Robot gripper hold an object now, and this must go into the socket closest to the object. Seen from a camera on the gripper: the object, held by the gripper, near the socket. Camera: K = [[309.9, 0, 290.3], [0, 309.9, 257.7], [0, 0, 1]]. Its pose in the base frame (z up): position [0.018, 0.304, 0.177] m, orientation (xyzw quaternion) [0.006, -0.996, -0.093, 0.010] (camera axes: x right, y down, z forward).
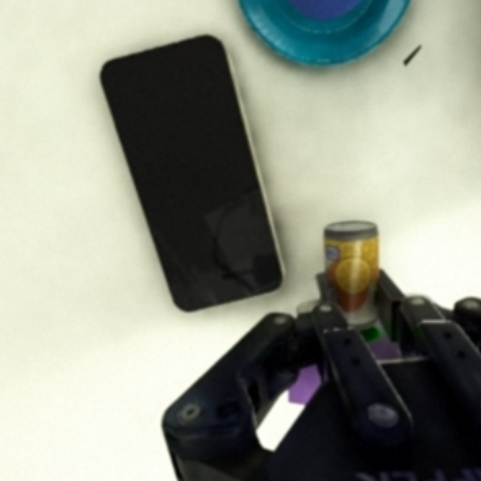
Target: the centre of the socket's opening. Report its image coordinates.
(351, 329)
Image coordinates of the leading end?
(352, 318)
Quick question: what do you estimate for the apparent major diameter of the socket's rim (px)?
53
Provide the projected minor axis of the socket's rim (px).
21
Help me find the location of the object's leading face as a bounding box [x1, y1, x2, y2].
[327, 307, 378, 331]
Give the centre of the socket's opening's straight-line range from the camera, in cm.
17.7 cm
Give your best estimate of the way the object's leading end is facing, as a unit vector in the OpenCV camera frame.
[0.07, 0.96, 0.28]
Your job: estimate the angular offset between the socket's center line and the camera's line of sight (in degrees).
67
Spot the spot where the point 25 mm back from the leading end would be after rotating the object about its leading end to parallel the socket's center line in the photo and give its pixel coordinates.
(354, 273)
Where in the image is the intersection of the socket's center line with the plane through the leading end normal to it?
(352, 318)
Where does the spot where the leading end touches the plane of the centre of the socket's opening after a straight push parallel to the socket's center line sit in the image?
(351, 329)
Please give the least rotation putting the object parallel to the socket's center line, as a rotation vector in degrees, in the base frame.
[6, 0, -5]
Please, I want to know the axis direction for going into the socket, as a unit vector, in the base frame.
[0.00, 1.00, 0.00]
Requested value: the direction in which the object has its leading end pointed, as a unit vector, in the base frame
[-0.09, 0.99, -0.10]
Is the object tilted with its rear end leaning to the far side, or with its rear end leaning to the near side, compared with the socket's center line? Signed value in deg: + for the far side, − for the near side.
-7
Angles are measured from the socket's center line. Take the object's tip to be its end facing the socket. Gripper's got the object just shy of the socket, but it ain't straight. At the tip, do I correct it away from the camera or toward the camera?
Toward
